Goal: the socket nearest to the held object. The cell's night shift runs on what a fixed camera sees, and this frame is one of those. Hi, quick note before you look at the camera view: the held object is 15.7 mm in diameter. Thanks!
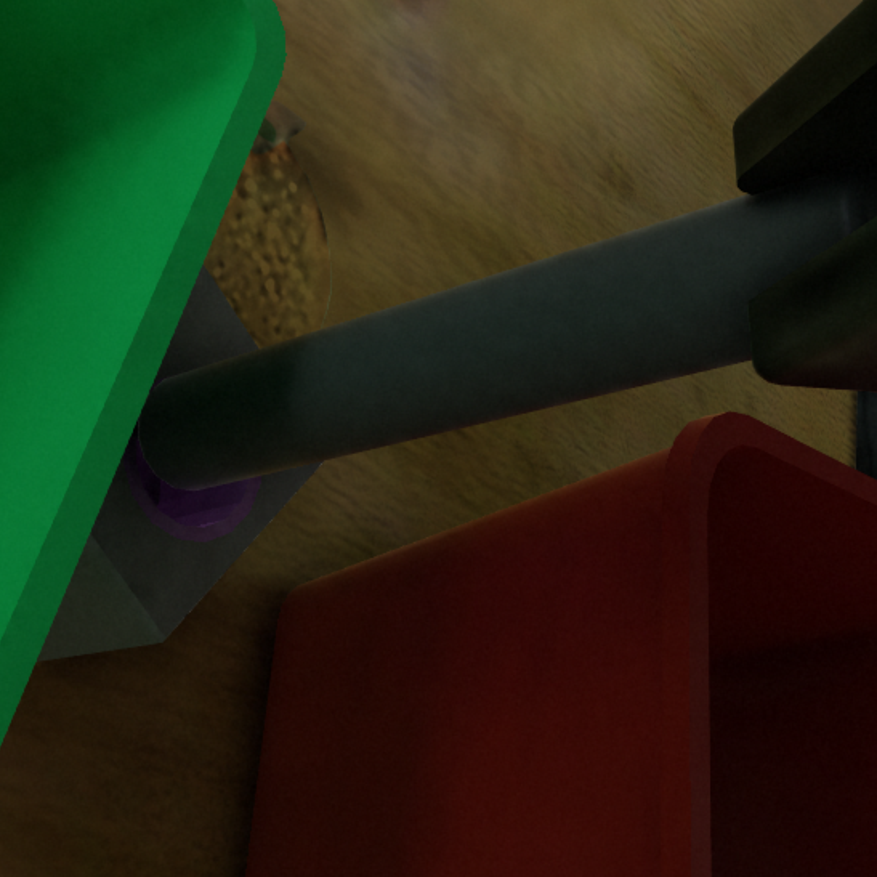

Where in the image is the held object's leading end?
[180, 434]

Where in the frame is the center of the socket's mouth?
[195, 455]

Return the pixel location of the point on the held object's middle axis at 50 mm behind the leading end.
[451, 359]

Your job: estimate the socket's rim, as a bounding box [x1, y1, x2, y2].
[135, 386, 251, 527]

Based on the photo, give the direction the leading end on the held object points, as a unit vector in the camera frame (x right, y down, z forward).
[-0.76, 0.27, 0.59]

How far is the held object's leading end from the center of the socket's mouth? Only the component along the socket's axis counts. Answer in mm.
3 mm

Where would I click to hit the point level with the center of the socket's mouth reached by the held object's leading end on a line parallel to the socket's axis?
[168, 437]

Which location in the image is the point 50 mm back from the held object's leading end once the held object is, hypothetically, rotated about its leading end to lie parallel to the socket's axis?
[442, 355]

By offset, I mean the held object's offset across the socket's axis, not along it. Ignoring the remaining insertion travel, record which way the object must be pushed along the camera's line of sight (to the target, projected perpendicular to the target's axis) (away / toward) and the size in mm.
Away, 4 mm

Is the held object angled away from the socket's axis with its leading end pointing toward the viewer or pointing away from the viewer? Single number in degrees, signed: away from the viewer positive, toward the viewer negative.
-1

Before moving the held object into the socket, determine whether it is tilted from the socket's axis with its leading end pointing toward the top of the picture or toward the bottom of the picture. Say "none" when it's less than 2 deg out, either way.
none
